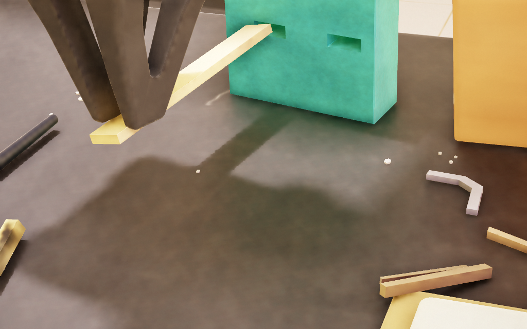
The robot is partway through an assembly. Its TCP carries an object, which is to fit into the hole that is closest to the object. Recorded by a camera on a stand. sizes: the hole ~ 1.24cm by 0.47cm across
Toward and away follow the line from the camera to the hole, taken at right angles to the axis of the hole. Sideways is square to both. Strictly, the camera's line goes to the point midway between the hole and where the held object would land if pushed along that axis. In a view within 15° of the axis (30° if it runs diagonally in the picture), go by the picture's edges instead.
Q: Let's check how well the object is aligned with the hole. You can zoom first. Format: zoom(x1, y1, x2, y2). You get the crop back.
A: zoom(190, 0, 300, 110)
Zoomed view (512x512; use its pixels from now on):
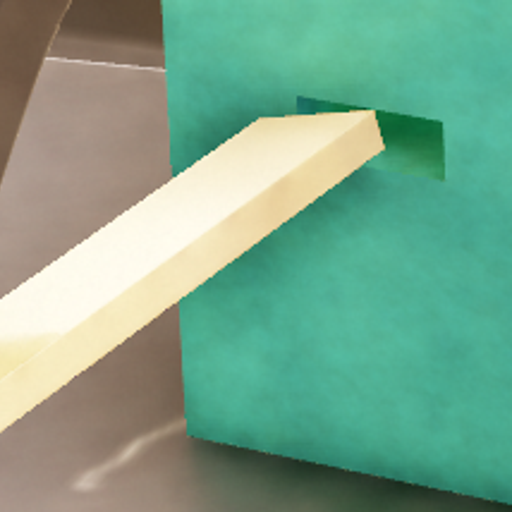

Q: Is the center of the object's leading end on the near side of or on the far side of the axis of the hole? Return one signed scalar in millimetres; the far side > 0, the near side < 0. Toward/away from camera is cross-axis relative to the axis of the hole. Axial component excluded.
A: 1

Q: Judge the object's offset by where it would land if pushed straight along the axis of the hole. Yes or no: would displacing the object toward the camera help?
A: Yes

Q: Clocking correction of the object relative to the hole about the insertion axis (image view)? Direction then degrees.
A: CW 14 deg

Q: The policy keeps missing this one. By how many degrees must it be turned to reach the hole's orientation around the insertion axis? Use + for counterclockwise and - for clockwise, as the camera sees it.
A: -14°

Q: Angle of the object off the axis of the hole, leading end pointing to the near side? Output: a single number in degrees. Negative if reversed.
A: 1

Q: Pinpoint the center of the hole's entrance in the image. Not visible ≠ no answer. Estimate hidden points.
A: [370, 138]

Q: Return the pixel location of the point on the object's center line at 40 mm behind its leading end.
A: [25, 344]

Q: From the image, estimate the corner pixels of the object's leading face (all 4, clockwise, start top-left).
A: [259, 118], [378, 106], [389, 145], [270, 156]

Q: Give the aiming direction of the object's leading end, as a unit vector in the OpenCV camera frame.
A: [0.50, -0.45, 0.74]

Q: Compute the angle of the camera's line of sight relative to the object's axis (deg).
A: 38°

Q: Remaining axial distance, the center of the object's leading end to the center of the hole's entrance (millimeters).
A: 2 mm

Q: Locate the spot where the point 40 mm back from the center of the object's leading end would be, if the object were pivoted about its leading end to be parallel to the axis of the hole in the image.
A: [30, 334]

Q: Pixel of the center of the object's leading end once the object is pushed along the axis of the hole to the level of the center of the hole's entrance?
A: [340, 120]

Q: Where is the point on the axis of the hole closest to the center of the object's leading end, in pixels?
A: [354, 149]
